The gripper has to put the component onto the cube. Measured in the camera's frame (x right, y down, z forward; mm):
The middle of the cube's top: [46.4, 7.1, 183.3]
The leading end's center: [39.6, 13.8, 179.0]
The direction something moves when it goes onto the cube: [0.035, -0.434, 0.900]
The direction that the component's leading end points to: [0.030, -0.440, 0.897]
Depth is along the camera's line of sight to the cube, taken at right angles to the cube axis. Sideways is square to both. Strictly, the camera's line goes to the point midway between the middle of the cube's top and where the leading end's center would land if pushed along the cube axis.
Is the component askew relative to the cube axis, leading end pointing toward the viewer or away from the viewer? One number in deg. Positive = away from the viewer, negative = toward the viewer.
0

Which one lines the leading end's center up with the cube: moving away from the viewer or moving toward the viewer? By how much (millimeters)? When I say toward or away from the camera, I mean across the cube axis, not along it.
toward, 1 mm

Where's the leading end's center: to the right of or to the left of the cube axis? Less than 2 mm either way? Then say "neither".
left
